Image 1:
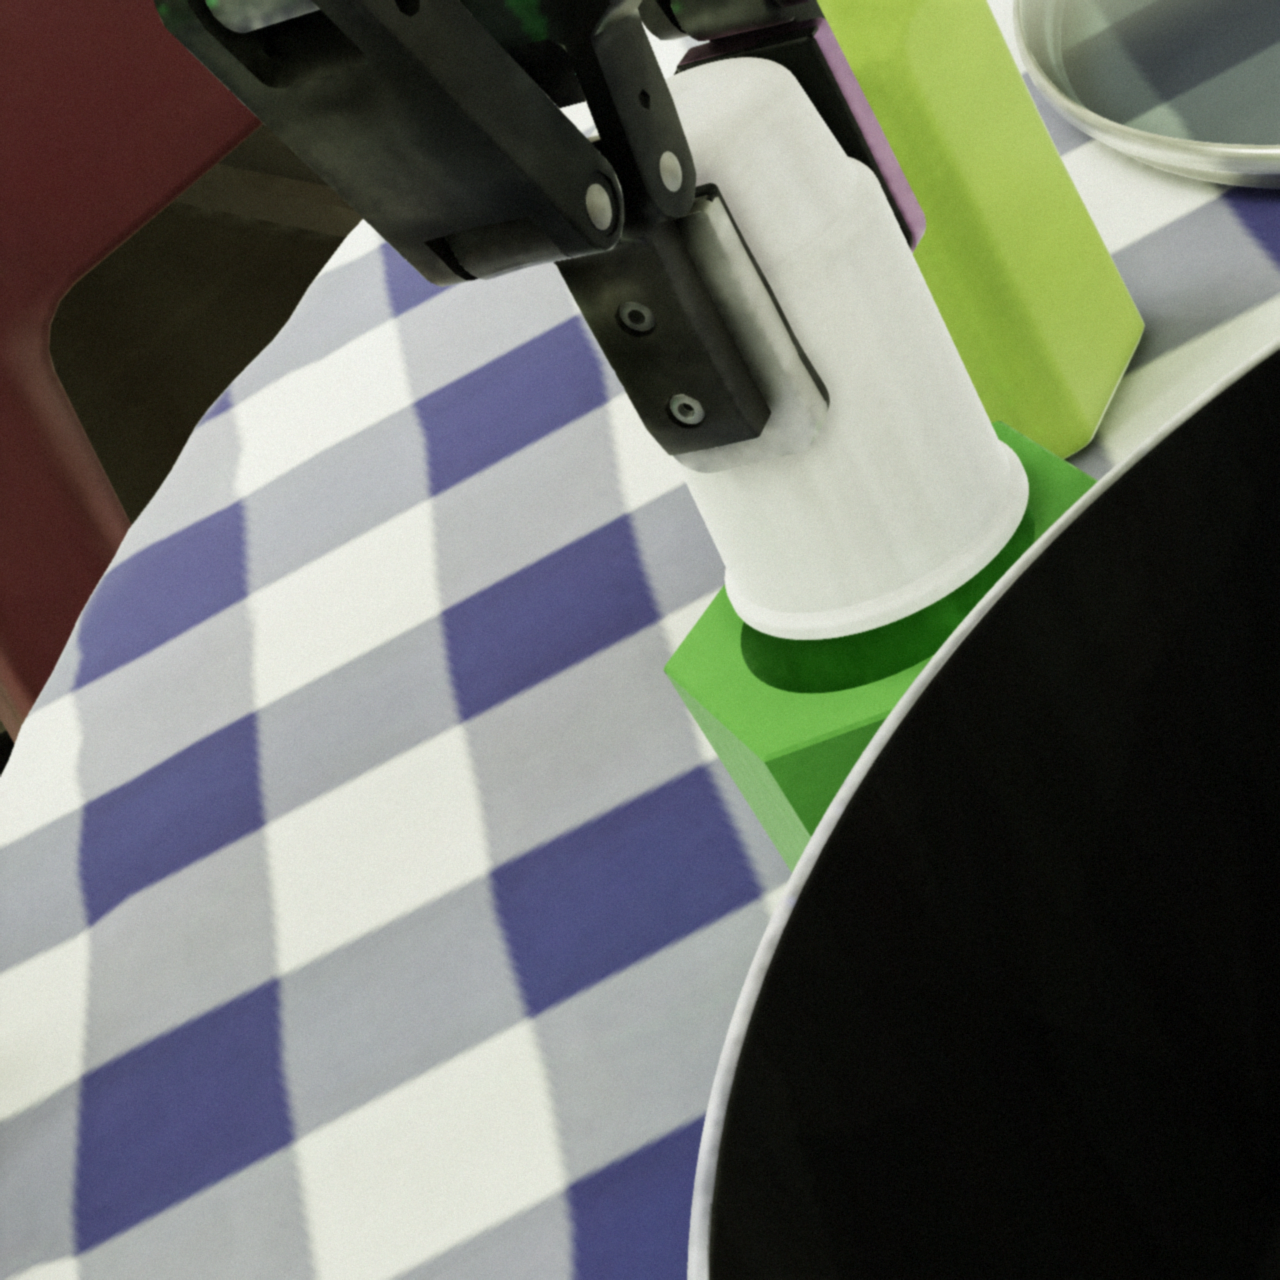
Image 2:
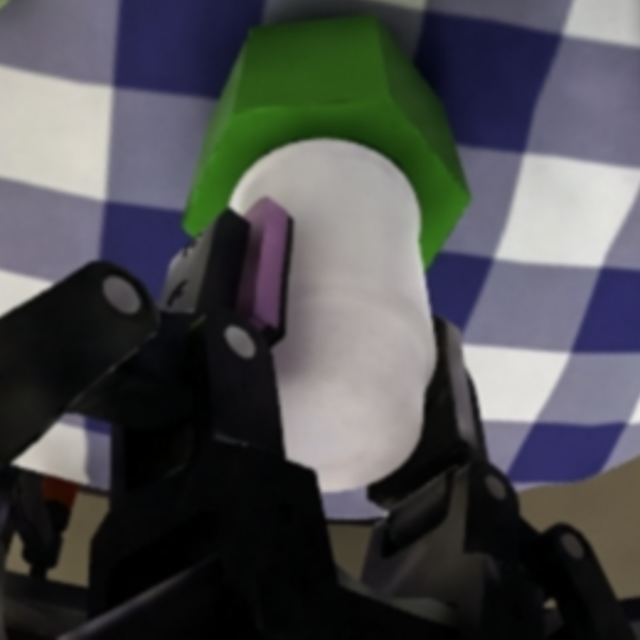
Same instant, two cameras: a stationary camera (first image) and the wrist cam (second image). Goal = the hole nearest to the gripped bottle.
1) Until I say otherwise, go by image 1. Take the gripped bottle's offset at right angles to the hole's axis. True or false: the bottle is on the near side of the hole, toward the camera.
False

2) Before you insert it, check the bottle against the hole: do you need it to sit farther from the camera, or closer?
Closer

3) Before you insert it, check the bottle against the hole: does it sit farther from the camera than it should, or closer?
Farther

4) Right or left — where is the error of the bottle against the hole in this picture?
Right

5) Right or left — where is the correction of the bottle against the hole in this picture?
Left

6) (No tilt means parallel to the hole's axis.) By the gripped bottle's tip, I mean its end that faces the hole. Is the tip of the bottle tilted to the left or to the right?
The tip is tilted to the left.

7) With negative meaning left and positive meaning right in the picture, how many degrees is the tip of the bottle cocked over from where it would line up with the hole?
-4°

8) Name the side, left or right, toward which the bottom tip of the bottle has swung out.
left
